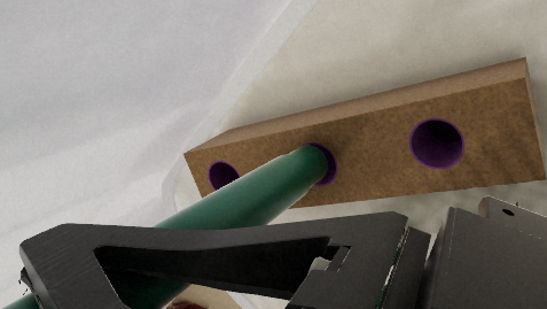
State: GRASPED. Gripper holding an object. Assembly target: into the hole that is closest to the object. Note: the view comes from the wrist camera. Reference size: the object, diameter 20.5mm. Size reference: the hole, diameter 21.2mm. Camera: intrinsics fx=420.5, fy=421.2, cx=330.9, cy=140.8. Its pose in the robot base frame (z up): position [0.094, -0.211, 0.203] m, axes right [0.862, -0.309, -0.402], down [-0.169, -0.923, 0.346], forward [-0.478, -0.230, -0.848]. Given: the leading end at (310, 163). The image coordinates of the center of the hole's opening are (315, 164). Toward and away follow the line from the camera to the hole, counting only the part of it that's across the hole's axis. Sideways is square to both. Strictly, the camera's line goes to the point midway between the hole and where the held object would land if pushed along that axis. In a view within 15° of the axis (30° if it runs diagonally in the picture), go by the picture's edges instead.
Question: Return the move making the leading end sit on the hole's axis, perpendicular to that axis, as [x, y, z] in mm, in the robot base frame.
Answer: [0.6, -2.1, 0.0]
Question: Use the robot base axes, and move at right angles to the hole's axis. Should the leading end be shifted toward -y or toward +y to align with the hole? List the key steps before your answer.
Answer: Move toward the bottom of the picture ≈ 2.2 mm, along [0.45, -0.89, 0.00]
Move away from the viewer ≈ 0.5 mm, along [-0.89, -0.45, 0.00]
y: 2.2 × -0.89 + 0.5 × -0.45 = -2.2 mm
Answer: -y
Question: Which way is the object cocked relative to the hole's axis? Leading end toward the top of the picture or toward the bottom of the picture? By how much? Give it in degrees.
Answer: down, 4°
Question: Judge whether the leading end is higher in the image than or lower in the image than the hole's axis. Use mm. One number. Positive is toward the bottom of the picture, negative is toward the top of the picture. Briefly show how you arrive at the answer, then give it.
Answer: Leading end at (310, 163), hole at (315, 164)
Gap along the axis ≈ 3.3 mm
Pushed straight in, it lands at (313, 160)
Its miss has a component of 4.4 px toward the top of the picture
Scale that way ≈ 2.05 px/mm
Offset = 4.4 / 2.05 = 2.1 mm
Answer: -2.1
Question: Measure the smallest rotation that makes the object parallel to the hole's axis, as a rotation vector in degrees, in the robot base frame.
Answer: [6, -2, 0]
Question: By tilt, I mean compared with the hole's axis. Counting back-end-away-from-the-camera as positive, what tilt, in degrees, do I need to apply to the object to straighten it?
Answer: 4 degrees
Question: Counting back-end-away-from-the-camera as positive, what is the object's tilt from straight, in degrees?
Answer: -4 degrees
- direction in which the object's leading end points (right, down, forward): [0.40, -0.25, 0.88]
